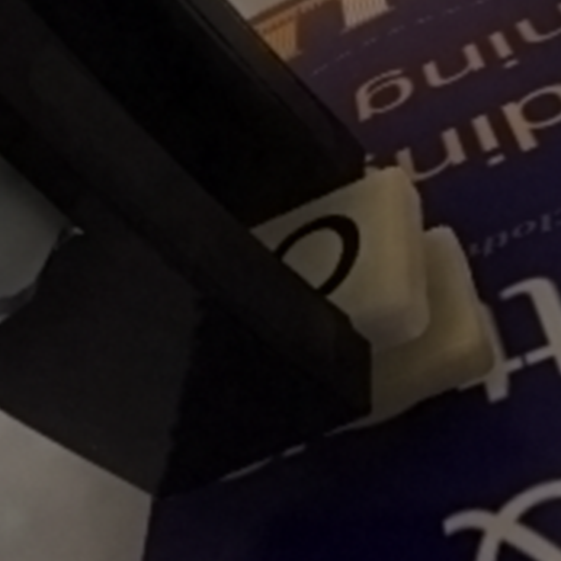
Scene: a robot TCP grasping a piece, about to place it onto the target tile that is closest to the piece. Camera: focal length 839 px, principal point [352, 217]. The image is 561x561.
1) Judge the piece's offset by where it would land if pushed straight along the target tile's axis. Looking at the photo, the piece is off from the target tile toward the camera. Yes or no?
Yes
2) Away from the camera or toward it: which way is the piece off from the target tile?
toward
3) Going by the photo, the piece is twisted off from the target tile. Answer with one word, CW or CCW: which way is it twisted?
CW
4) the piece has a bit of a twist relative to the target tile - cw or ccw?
cw
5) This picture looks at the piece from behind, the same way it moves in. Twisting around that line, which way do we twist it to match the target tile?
Counterclockwise.
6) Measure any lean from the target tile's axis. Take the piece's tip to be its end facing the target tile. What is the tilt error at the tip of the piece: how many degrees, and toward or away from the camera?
2° away from the camera
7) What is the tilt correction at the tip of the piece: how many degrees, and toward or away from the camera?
2° toward the camera
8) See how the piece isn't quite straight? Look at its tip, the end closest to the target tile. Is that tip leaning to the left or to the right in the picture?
Right
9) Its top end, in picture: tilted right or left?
left
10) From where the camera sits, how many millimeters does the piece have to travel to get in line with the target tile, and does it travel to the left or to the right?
2.3 mm, to the right
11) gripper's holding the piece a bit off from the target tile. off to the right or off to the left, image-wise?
to the left
